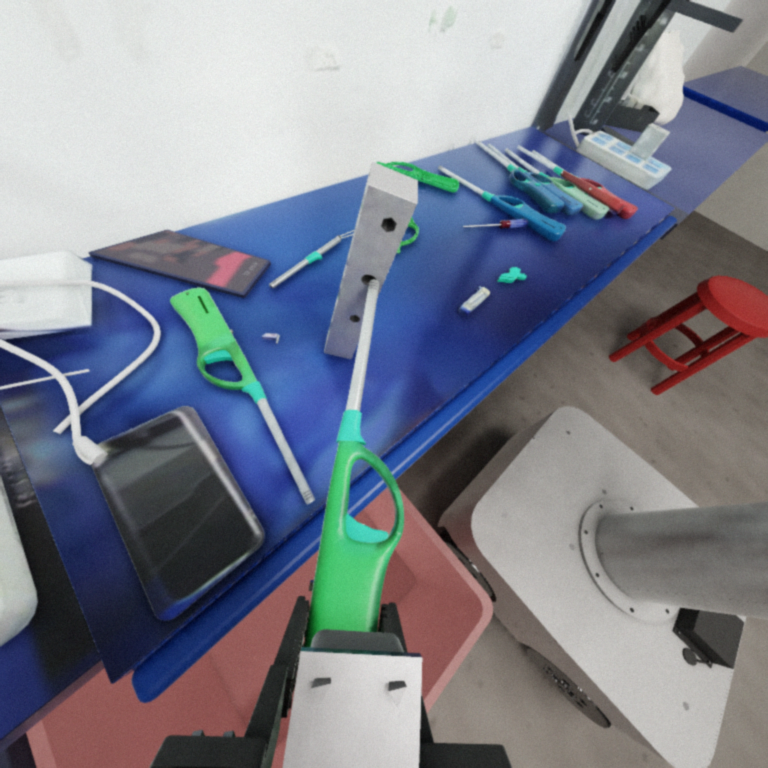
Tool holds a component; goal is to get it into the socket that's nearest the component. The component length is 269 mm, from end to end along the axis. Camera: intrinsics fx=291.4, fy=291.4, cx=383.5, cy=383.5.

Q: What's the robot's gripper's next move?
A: Tilt the component's back end 5.2° to the near side, pivoting on its leading end. Move the component 4.7 mm left and 1.7 mm to the far side. Then slide it straight in.
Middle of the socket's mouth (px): [368, 280]
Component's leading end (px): [374, 281]
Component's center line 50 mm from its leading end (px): [367, 335]
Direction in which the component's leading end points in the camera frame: [0.09, -0.91, 0.42]
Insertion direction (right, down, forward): [0.07, -0.87, 0.50]
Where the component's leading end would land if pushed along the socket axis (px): [375, 279]
